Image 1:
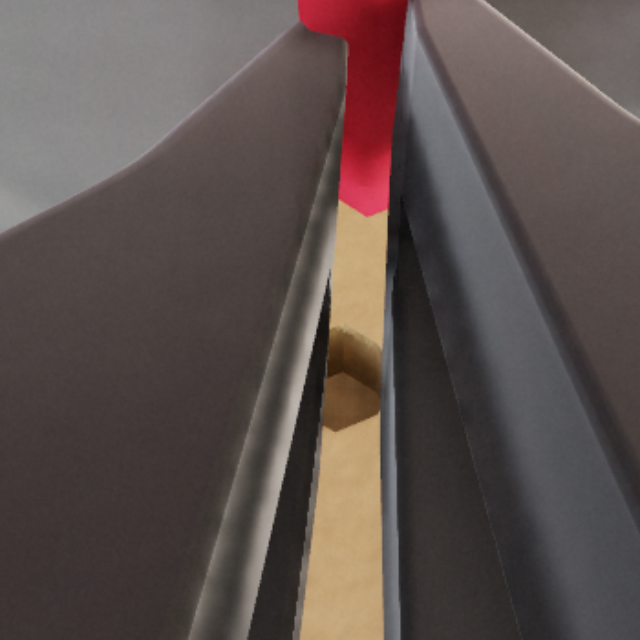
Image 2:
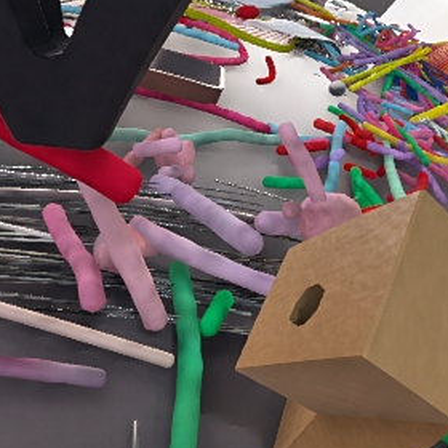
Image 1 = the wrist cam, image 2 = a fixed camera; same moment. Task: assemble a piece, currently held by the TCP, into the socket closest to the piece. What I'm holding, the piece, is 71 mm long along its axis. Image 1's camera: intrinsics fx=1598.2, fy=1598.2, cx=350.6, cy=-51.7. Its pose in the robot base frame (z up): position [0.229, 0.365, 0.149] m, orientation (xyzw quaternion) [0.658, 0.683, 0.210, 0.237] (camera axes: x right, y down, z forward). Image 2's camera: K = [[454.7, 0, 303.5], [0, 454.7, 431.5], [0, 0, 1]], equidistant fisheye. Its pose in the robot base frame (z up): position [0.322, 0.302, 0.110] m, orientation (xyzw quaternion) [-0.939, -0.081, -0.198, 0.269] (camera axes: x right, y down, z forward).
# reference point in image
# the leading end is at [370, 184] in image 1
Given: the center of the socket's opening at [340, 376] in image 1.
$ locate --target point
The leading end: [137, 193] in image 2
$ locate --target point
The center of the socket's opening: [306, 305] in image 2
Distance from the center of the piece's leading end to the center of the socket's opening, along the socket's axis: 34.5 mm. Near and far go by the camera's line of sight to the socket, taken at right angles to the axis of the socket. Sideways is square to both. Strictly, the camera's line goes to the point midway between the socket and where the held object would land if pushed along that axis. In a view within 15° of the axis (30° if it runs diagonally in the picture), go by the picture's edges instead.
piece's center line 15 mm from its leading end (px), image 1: [372, 81]
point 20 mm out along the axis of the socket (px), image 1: [341, 274]
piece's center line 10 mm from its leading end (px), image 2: [86, 160]
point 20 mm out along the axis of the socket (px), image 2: [210, 244]
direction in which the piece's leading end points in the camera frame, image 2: [0.71, 0.40, 0.58]
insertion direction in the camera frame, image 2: [0.76, 0.38, 0.53]
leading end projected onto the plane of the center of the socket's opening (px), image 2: [306, 297]
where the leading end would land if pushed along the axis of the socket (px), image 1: [363, 379]
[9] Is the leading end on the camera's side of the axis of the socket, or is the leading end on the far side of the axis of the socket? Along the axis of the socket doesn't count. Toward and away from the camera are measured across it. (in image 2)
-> far side
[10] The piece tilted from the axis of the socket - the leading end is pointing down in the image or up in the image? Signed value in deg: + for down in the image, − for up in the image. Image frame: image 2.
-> 3
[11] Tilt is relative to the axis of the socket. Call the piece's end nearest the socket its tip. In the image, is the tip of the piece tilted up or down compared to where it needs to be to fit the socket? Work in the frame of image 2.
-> down
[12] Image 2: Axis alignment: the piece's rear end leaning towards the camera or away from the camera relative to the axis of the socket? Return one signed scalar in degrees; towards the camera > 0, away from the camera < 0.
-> 3
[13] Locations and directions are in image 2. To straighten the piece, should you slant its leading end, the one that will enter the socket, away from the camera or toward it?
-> toward
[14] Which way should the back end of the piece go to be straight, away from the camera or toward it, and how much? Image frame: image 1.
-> Away from the camera, 4 degrees.
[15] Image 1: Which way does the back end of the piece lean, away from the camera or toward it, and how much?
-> Toward the camera, 4 degrees.
